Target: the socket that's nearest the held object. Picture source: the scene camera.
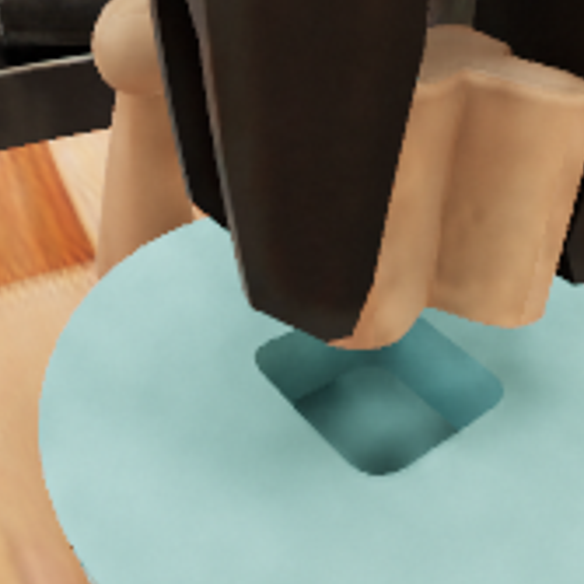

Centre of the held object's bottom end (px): (402, 268)
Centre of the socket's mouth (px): (380, 374)
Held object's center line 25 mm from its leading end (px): (437, 48)
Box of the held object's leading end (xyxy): [268, 208, 558, 357]
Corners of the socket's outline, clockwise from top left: (243, 352), (386, 288), (516, 391), (374, 489)
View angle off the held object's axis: 59°
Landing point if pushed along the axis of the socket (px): (380, 389)
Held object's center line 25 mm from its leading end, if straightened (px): (448, 55)
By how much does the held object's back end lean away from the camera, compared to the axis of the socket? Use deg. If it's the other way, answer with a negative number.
4
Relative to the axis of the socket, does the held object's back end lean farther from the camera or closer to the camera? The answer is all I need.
Farther
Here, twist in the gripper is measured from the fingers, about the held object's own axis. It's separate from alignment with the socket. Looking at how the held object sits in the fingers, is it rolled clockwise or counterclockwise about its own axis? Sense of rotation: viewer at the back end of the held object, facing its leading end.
Clockwise
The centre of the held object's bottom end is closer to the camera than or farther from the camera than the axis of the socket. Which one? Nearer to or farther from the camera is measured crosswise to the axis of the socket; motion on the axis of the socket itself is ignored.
Closer
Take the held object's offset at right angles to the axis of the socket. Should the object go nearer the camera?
No
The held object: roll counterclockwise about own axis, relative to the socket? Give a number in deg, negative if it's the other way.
-23
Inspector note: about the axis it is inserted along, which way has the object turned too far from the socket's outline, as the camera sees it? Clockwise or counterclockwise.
clockwise
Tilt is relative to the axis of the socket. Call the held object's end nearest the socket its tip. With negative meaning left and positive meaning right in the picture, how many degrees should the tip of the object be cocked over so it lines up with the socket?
-3°
